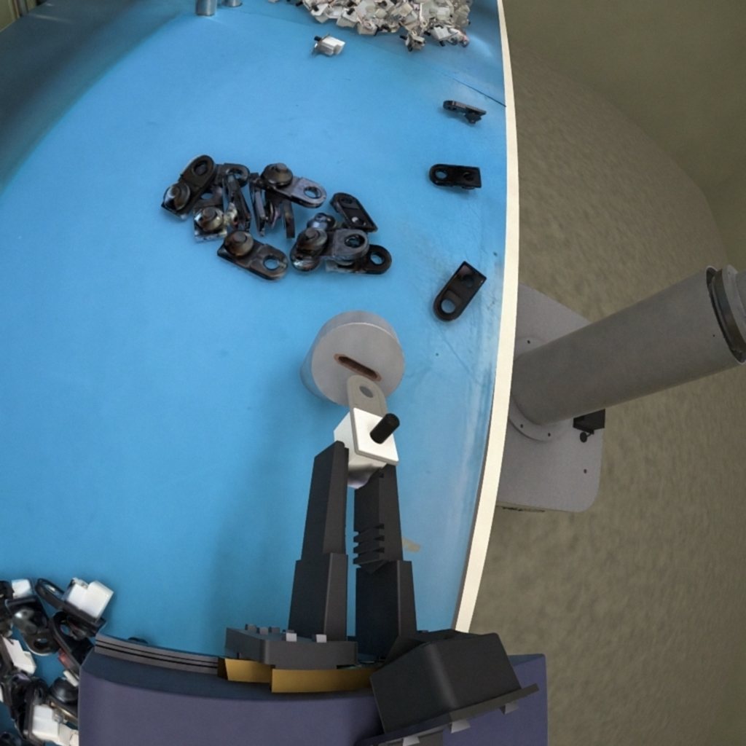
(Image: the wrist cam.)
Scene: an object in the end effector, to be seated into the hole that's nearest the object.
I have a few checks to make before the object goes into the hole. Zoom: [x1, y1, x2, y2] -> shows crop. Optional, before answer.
[270, 330, 430, 490]
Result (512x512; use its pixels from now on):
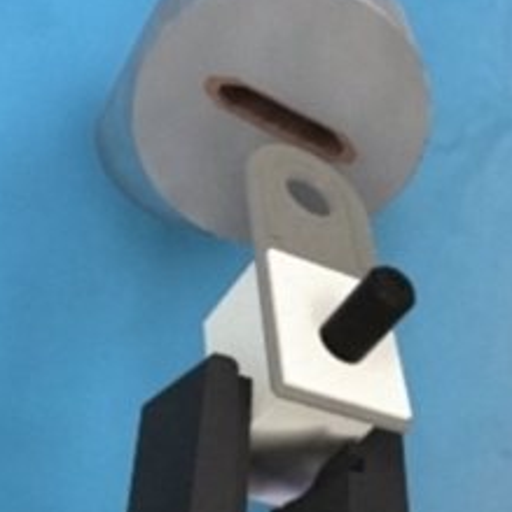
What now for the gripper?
Tilt the object's back end 2° left and 14° to the near side, pivoting on its leading end. Shift the object 2.0 mm left. Then push it straight in.
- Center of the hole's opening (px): (281, 120)
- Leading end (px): (300, 152)
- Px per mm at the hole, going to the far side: 6.9
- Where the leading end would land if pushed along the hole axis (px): (296, 118)
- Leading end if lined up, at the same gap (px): (284, 154)
